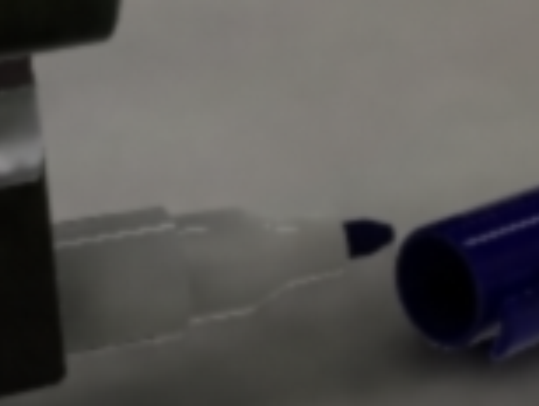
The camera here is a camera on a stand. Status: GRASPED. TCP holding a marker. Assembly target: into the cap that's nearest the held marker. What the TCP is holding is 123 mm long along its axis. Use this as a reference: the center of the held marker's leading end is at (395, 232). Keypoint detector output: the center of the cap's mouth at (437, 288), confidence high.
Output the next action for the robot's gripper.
Tilt the marker's tail end 9 deg down in the image and 19 deg toward the camera, pivoting on its leading end. Move the marker 8.1 mm down in the image and 3.1 mm away from the camera. Then guide it straight in.
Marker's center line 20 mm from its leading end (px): (237, 259)
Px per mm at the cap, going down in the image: 8.3
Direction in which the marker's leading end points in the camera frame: [0.94, -0.18, 0.28]
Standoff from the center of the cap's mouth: 6.1 mm
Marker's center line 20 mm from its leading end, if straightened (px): (270, 276)
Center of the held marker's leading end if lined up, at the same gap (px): (401, 302)
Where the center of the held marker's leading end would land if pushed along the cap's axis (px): (431, 219)
